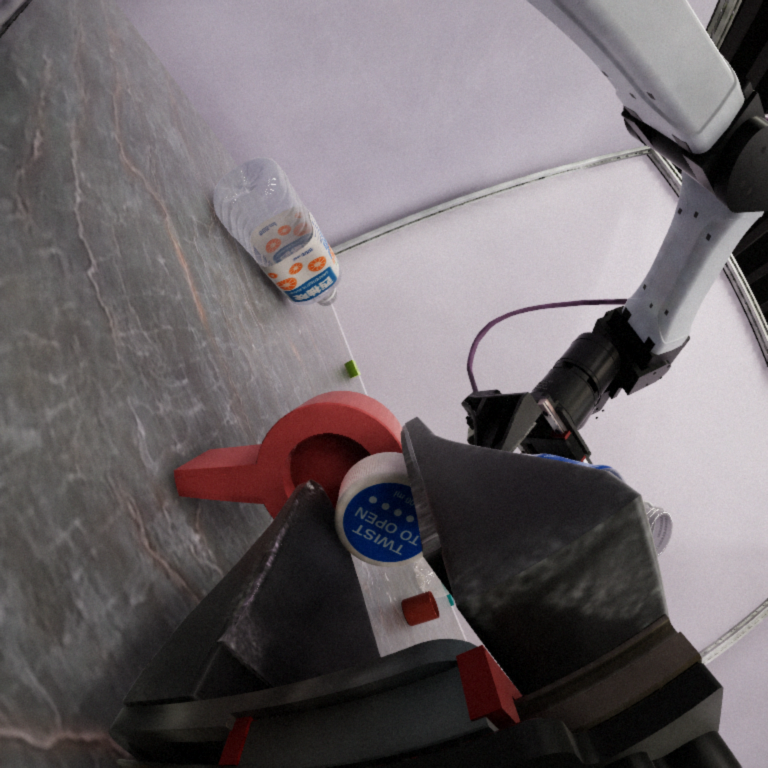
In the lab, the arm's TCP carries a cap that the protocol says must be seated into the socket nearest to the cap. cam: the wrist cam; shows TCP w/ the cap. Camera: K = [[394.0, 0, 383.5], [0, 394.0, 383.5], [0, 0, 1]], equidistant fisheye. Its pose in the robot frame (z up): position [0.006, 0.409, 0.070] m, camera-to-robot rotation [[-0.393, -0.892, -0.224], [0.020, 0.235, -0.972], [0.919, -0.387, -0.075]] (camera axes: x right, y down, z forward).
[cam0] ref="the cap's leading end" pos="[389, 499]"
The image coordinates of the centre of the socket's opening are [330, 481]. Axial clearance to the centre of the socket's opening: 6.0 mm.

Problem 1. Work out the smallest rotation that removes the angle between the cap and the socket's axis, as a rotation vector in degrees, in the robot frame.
[0, 0, -4]

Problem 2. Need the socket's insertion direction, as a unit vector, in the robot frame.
[-0.14, -0.99, 0.00]

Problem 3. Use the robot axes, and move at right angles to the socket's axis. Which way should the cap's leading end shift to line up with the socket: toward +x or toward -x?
+x

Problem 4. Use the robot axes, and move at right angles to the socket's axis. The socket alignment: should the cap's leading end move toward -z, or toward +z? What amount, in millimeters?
-z, 16 mm

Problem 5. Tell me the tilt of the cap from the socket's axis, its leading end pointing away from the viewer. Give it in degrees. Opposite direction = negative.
-3

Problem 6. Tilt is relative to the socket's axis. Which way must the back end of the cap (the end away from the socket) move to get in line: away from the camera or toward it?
Toward it

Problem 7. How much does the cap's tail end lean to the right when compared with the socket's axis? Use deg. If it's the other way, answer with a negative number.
2

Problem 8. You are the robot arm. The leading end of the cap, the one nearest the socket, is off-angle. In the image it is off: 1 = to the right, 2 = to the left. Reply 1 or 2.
2

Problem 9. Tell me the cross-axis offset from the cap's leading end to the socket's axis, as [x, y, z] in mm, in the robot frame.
[10.2, -1.5, -16.2]
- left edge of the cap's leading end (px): [340, 487]
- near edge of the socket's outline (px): [341, 435]
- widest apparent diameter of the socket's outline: 100 px
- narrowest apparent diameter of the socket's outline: 90 px
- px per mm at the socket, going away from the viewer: 2.9
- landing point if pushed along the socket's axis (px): [390, 492]
